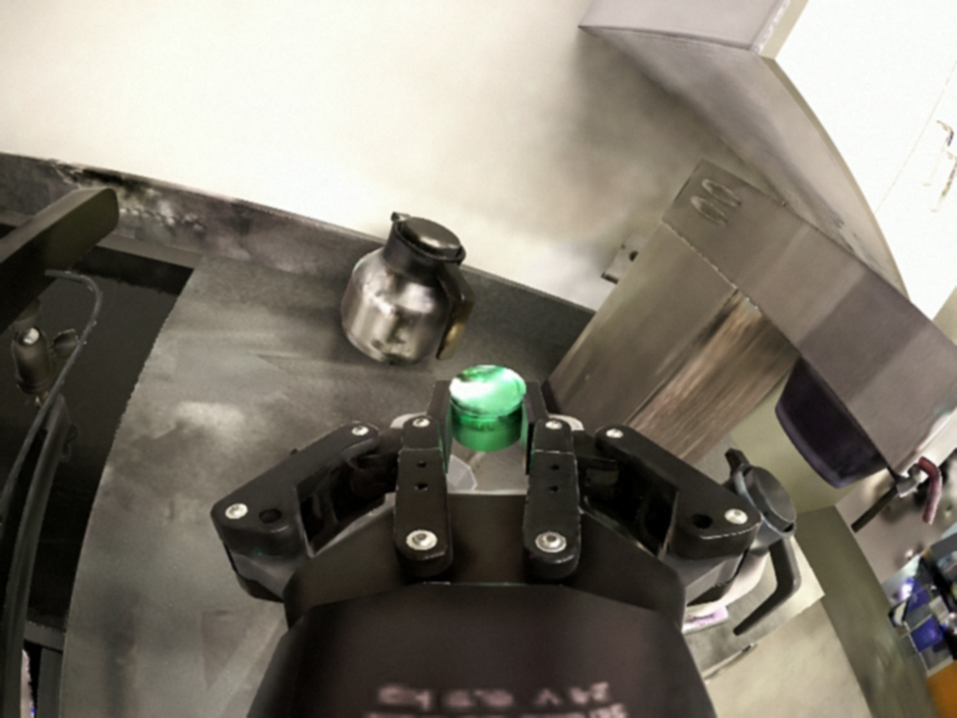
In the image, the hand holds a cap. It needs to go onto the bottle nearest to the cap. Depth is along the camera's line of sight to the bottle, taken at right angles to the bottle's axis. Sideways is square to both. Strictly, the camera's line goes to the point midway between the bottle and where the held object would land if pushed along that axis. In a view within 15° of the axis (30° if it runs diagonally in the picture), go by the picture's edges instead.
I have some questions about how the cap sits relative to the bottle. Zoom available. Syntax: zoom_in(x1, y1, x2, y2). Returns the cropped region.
zoom_in(380, 370, 550, 540)
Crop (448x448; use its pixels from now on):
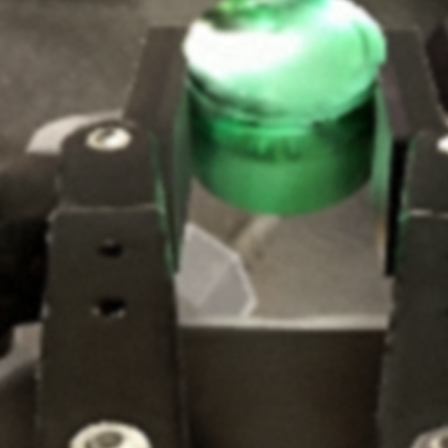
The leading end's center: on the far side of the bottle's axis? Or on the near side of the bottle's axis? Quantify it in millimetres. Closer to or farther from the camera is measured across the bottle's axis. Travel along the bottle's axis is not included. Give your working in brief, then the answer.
Leading end at [282, 145], bottle at [188, 280]
Gap along the axis ≈ 27.8 mm
Pushed straight on, it lands at [207, 248]
Its miss has a component of 36.9 px to the far side
Scale that way ≈ 4.23 px/mm
Offset = 36.9 / 4.23 = 8.7 mm
Answer: far side, 8.7 mm
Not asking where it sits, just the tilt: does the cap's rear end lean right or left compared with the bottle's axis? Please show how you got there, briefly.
Leading end at [282, 145]
10 mm back along its center line: [282, 96]
If it were straight, that would be at [313, 102]
The difference has a component of 28.0 px left
At about 6.66 px/mm, that's 28.0 / 6.66 = 4.2 mm
Its rear end leans asin(4.2 / 10) = 25° that way, so its leading end points right
Answer: left
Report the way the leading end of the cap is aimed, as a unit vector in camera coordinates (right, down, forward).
[0.01, 0.82, 0.57]
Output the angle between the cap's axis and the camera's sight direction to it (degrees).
46 deg
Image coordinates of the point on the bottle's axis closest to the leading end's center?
[264, 176]
